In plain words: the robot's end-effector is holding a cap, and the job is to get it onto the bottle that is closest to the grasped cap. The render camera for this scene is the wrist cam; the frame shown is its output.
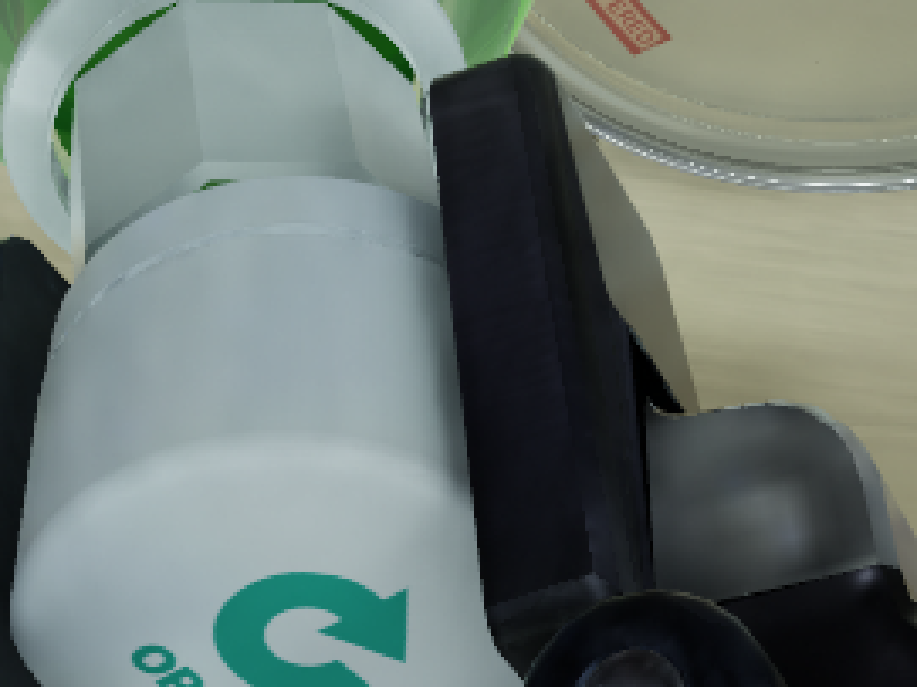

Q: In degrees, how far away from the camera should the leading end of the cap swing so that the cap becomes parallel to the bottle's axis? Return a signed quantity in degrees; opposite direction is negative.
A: -1
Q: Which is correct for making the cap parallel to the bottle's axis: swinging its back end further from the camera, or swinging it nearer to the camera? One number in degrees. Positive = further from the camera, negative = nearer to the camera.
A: 1
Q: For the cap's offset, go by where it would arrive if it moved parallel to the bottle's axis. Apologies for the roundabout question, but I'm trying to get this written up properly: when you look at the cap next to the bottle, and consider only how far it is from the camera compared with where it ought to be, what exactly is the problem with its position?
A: It's too close to the camera
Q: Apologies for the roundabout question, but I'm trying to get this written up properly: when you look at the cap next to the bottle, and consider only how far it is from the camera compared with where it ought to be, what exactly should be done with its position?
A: Move it farther from the camera
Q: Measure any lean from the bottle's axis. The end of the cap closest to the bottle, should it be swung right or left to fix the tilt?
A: It should be swung left.
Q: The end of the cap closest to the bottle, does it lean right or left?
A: It leans right.
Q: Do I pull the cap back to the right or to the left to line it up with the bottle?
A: left
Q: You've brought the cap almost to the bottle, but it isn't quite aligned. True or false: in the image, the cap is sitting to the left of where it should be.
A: False
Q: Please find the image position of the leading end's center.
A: (301, 367)
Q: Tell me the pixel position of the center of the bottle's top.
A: (265, 305)
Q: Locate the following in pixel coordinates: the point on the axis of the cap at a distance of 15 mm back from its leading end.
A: (292, 562)
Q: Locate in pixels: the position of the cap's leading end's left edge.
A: (53, 381)
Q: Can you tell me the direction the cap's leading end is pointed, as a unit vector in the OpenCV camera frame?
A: [0.03, -0.55, 0.83]
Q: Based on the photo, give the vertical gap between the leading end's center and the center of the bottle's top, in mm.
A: 9.0 mm
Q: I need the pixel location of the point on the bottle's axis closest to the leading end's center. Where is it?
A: (280, 407)
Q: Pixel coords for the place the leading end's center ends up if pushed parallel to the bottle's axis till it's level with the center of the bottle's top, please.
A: (285, 265)
